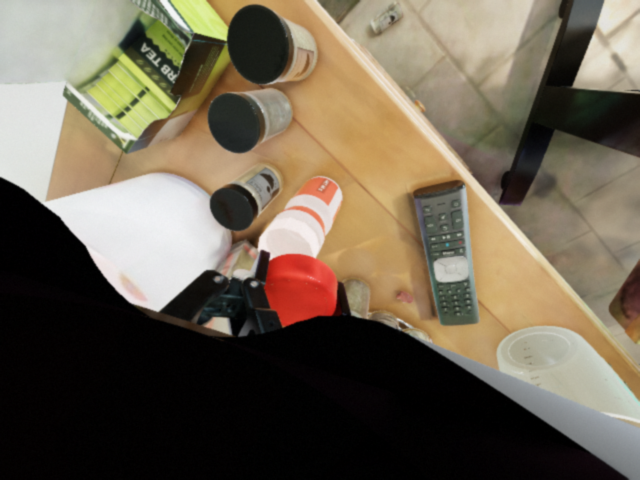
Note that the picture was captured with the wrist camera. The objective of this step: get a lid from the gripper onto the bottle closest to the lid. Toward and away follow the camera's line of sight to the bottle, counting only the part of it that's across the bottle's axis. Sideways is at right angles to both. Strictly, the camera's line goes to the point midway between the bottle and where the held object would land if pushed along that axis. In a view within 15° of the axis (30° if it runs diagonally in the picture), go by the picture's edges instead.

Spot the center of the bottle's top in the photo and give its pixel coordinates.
(285, 253)
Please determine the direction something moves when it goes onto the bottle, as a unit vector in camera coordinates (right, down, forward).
[0.22, -0.51, 0.83]
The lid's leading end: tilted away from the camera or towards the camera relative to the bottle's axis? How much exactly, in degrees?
2° towards
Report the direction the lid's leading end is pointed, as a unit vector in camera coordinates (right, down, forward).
[0.08, -0.60, 0.80]
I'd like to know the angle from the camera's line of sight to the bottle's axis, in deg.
39
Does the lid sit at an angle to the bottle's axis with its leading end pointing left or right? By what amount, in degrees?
10° left
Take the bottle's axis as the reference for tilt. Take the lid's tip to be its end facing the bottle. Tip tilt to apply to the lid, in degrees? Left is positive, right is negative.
-10°
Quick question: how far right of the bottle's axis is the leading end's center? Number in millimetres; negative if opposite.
18.8
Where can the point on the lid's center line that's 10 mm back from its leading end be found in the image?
(296, 293)
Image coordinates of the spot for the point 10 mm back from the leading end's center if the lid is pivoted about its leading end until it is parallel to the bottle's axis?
(294, 292)
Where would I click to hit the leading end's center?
(298, 282)
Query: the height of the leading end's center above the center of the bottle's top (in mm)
30.5
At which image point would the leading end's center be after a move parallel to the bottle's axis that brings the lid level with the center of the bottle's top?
(309, 258)
